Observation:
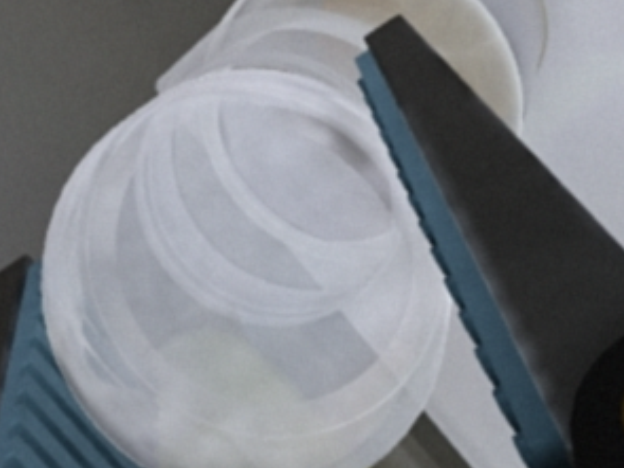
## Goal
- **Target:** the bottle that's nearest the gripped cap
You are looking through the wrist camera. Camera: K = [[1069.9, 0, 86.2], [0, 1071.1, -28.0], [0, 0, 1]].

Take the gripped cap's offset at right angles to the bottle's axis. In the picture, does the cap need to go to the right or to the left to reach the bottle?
It needs to go to the left.
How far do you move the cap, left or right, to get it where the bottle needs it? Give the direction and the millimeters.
2 mm left
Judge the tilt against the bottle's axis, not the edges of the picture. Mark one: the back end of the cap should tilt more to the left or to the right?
left
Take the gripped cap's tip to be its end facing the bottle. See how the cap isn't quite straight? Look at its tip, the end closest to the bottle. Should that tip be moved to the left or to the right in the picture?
Right
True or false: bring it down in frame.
False
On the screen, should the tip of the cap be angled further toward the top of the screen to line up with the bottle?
Yes
